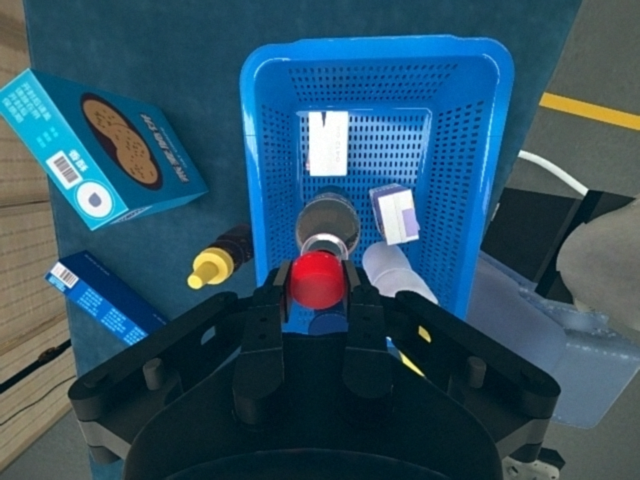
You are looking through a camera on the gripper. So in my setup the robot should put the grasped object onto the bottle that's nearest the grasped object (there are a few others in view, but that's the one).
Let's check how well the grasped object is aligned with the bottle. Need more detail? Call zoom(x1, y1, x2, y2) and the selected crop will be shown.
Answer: zoom(260, 210, 360, 310)
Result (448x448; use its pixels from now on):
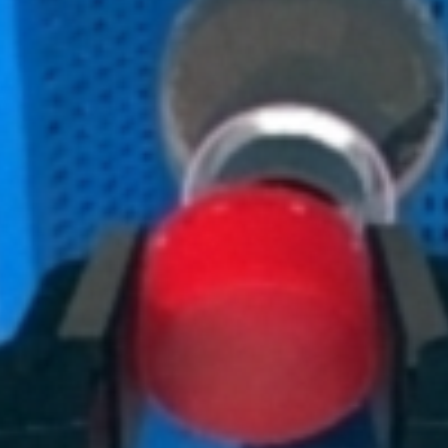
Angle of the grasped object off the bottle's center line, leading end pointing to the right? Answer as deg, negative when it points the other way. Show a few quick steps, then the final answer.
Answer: Leading end at [256, 277]
10 mm back along its center line: [257, 328]
If it were straight, that would be at [250, 311]
The difference has a component of 9.0 px to the right
At about 7.9 px/mm, that's 9.0 / 7.9 = 1.1 mm
Its back end leans asin(1.1 / 10) = 6° that way, so its leading end points to the left
Answer: -6
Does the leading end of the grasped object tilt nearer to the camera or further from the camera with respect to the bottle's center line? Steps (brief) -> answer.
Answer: If it were straight, the grasped object would be seen about 25° from end-on
It's seen about 40° from end-on
Its back end leans 40 - 25 = 15° further from the camera, so its leading end points nearer to the camera
Answer: nearer
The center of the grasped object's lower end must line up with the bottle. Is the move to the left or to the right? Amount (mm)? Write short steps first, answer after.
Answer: Leading end at [256, 277], bottle at [281, 249]
Gap along the axis ≈ 9.1 mm
Pushed straight on, it lands at [261, 250]
Its miss has a component of 19.6 px to the left
Scale that way ≈ 7.03 px/mm
Offset = 19.6 / 7.03 = 2.8 mm
Answer: right, 2.8 mm
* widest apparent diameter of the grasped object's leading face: 227 px
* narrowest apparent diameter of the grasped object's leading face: 175 px
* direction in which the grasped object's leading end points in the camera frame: [-0.01, -0.54, 0.84]
